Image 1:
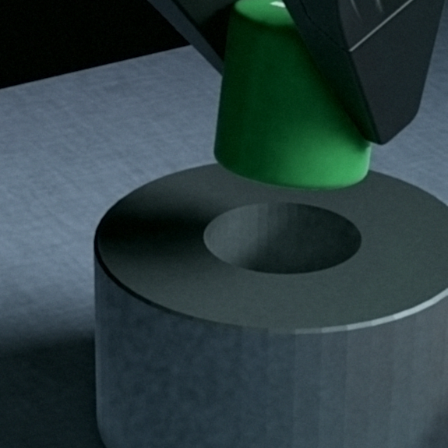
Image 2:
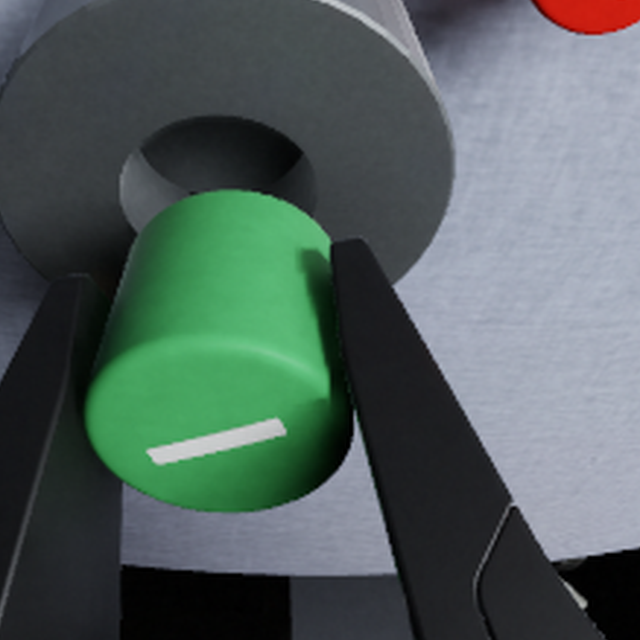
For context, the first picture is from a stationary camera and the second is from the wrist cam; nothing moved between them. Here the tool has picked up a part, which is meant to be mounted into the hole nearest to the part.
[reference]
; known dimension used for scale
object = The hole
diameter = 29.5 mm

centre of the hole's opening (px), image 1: x=282, y=237
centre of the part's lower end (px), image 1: x=289, y=166
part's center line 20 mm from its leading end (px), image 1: x=302, y=61
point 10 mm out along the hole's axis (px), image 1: x=283, y=189
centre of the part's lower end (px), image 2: x=234, y=276
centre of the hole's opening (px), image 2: x=218, y=197
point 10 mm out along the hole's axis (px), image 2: x=216, y=243
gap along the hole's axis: 15.9 mm
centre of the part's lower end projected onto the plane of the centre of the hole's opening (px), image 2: x=235, y=200
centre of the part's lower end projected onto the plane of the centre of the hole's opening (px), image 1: x=287, y=243
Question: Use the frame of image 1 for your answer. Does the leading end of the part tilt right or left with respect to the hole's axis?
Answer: left
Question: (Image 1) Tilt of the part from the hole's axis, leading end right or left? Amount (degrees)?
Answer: left, 6°
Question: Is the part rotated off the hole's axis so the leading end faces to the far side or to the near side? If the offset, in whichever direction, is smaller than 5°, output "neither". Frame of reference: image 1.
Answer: near side
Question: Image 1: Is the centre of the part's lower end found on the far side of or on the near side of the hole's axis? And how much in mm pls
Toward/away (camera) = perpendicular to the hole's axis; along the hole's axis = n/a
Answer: near side, 2.5 mm
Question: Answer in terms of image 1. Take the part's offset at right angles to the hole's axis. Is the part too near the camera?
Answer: Yes
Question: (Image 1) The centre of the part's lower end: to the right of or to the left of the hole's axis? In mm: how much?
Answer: right, 1.0 mm
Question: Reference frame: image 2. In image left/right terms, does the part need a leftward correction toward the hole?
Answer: Yes
